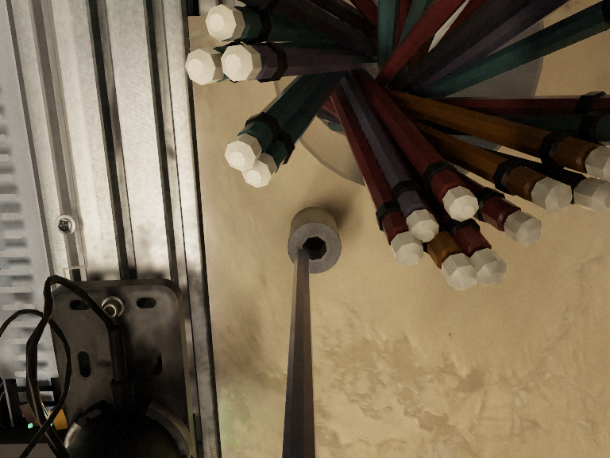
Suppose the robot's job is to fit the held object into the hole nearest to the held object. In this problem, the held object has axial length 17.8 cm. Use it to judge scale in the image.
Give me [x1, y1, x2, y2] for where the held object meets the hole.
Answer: [280, 200, 380, 300]
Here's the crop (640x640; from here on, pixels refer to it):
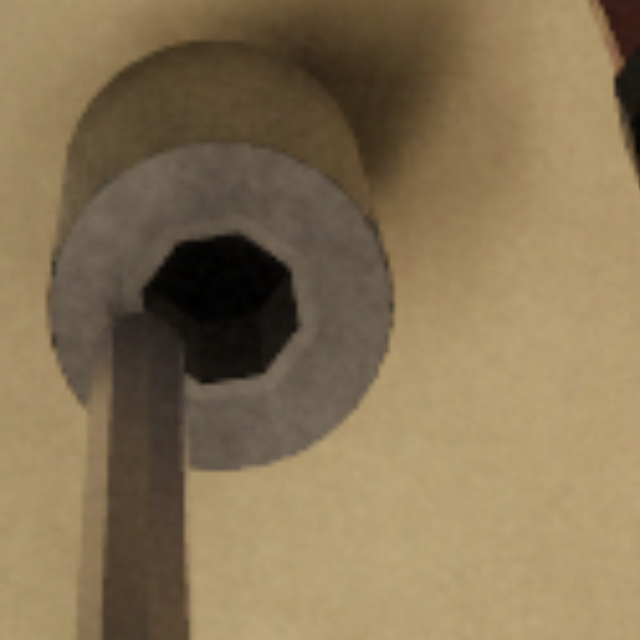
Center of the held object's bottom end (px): (138, 352)
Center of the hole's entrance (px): (220, 309)
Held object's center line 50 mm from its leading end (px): (136, 579)
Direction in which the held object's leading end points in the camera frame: [0.00, -0.23, 0.97]
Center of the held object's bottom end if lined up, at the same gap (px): (221, 317)
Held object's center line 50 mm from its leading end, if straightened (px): (132, 587)
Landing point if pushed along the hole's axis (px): (139, 343)

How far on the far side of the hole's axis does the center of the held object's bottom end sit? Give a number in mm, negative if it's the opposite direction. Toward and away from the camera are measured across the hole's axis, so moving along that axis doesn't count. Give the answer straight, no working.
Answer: 2.6

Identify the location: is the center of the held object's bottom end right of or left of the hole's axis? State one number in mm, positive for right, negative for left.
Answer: -6.4
